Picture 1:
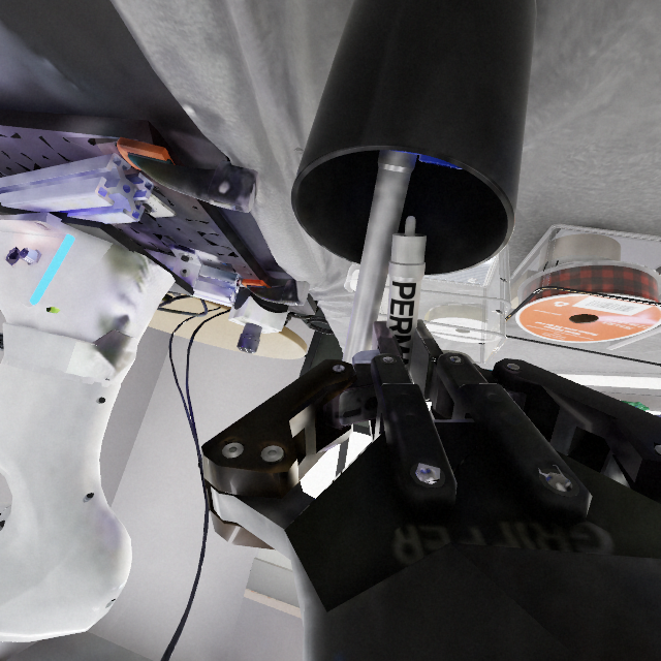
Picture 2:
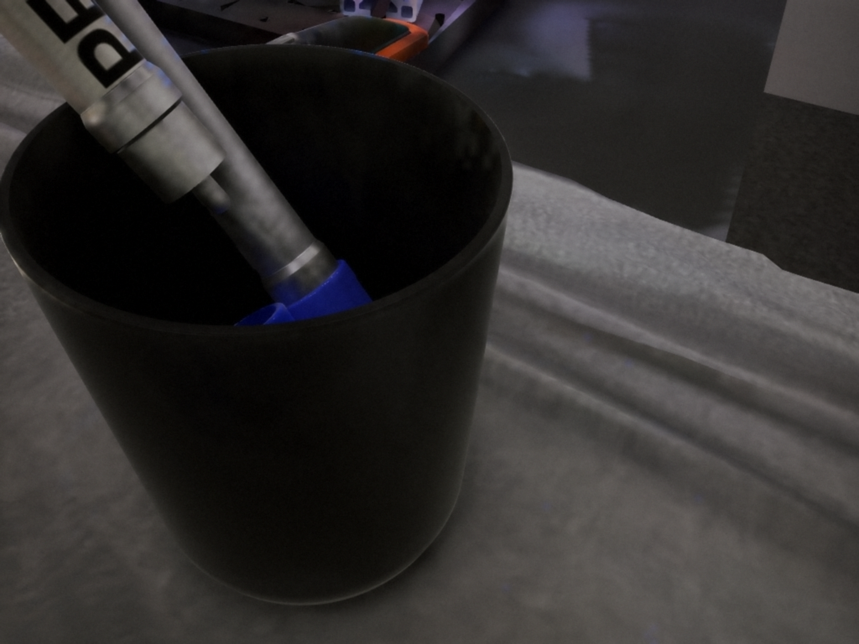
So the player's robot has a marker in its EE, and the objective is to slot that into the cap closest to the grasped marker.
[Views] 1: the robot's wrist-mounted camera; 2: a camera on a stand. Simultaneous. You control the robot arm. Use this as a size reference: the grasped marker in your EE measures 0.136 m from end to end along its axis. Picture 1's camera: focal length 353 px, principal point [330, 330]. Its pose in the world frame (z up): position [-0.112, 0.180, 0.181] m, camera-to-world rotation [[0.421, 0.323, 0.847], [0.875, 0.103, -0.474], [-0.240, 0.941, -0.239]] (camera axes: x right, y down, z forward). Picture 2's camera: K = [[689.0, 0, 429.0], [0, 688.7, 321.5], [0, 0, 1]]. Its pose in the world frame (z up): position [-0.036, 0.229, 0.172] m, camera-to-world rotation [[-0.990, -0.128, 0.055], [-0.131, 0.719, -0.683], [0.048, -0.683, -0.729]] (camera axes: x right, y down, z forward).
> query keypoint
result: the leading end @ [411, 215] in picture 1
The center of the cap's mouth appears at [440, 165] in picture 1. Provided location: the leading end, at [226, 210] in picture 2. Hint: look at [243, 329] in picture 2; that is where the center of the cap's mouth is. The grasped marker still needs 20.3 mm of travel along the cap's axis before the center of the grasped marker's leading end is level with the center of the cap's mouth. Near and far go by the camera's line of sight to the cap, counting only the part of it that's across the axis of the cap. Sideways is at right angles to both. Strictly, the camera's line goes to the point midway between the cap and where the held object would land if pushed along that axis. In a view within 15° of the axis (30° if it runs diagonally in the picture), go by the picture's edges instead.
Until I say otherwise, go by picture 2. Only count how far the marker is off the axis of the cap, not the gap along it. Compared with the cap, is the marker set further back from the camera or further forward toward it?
Further forward

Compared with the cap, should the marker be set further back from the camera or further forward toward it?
Further back

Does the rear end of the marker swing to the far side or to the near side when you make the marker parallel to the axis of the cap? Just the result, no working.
far side

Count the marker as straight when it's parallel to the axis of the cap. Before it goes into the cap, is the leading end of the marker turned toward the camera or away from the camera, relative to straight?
away
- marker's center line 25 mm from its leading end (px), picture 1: [405, 276]
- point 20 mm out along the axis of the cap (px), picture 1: [425, 215]
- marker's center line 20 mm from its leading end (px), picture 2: [141, 118]
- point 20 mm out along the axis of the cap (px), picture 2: [178, 241]
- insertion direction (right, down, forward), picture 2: [0.50, 0.80, 0.34]
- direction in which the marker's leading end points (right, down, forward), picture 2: [0.55, 0.68, 0.48]
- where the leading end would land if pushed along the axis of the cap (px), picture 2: [291, 303]
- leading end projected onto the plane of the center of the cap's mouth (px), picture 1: [426, 161]
